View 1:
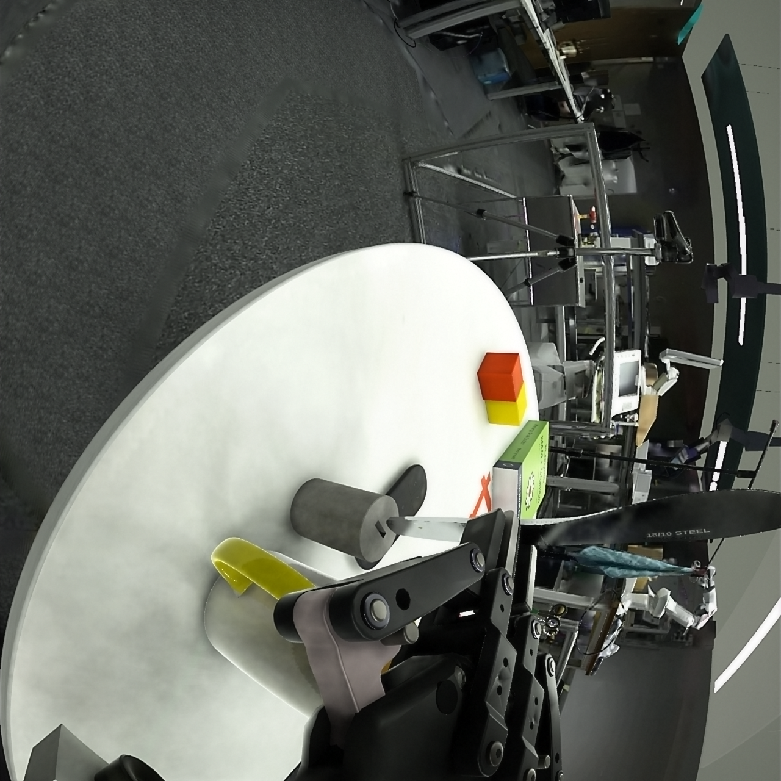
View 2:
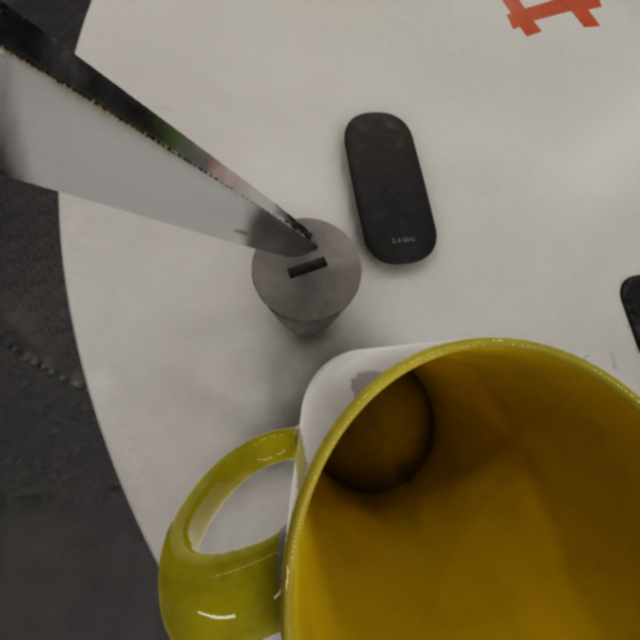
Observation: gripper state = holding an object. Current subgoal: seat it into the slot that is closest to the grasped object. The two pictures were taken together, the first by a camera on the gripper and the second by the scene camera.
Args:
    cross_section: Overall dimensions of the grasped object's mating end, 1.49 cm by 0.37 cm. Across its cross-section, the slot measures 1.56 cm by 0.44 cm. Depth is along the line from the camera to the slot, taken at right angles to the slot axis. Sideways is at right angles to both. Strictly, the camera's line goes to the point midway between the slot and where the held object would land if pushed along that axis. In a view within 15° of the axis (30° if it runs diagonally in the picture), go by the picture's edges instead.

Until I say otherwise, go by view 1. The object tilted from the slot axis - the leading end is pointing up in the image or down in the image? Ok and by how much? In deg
Down, 6°
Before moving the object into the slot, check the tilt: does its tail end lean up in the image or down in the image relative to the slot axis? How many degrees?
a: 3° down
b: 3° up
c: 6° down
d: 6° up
d
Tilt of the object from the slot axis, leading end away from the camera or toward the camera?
Away
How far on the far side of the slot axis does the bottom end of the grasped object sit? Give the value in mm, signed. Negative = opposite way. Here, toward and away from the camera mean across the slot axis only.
4
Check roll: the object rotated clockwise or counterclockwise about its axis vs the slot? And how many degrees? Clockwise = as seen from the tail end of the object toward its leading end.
Clockwise, 9°
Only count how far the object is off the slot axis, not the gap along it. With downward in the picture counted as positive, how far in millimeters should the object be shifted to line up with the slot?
+4 mm
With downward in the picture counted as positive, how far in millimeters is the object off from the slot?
-4 mm
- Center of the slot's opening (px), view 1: (380, 529)
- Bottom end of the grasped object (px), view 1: (390, 525)
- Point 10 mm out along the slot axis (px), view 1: (394, 533)
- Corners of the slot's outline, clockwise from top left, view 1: (378, 519), (386, 533), (382, 538), (374, 525)
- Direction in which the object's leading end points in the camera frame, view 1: [-0.54, 0.24, 0.81]
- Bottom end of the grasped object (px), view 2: (306, 249)
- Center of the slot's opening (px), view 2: (307, 267)
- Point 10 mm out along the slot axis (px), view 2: (307, 255)
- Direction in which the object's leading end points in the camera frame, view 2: [0.34, -0.14, 0.93]
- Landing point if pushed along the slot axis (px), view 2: (306, 254)
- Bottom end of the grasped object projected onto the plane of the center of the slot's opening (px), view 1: (385, 524)
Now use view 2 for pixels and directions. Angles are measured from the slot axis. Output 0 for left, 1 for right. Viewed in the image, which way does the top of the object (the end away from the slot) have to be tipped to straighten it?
1
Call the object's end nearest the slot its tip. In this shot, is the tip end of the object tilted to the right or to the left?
It's tilted to the right.
